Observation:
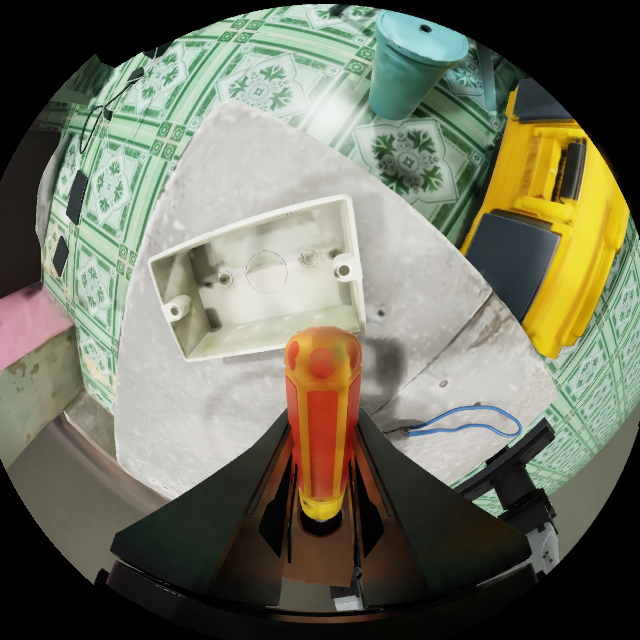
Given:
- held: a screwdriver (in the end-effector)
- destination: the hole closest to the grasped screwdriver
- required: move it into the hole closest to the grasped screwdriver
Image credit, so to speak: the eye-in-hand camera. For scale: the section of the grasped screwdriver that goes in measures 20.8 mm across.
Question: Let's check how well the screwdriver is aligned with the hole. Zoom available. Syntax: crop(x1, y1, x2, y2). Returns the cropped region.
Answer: crop(180, 400, 420, 640)
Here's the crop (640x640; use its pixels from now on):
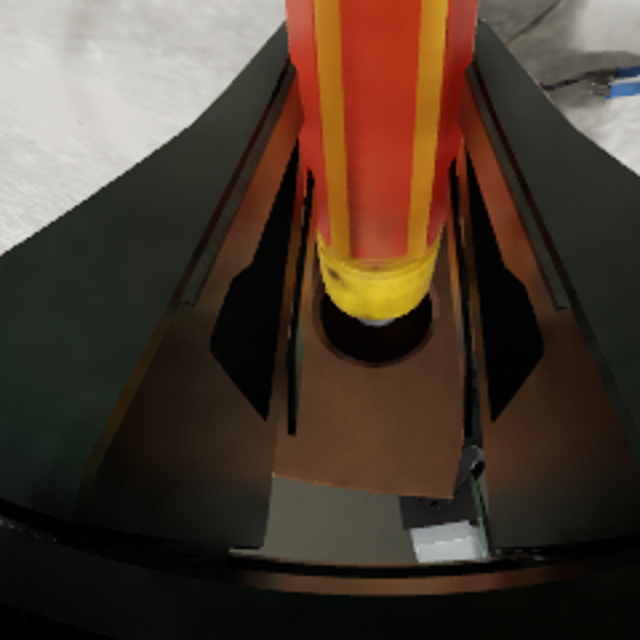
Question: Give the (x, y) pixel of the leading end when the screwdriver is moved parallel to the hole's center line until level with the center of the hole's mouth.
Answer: (377, 307)
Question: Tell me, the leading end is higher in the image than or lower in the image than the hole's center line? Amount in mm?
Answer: higher, 1 mm
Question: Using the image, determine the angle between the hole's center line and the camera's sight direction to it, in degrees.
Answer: 2°
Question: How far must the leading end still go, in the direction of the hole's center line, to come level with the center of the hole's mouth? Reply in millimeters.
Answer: Unclear when looking along the axis: about 0 to 8 mm. A side view would settle it.
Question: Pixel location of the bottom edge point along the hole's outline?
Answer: (375, 368)
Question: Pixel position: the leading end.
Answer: (377, 307)
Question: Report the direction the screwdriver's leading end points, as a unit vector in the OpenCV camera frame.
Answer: [0.00, 0.96, 0.29]
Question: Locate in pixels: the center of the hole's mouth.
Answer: (375, 310)
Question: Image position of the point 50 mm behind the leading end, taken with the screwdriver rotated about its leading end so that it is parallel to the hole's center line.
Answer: (373, 296)
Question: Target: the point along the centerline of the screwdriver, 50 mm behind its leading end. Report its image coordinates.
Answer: (377, 167)
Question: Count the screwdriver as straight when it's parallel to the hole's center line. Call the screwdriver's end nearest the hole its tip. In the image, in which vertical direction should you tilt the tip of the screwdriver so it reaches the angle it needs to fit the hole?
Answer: Up
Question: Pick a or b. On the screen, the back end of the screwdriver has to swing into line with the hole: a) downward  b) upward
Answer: a
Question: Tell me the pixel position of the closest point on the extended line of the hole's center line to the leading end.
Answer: (375, 309)
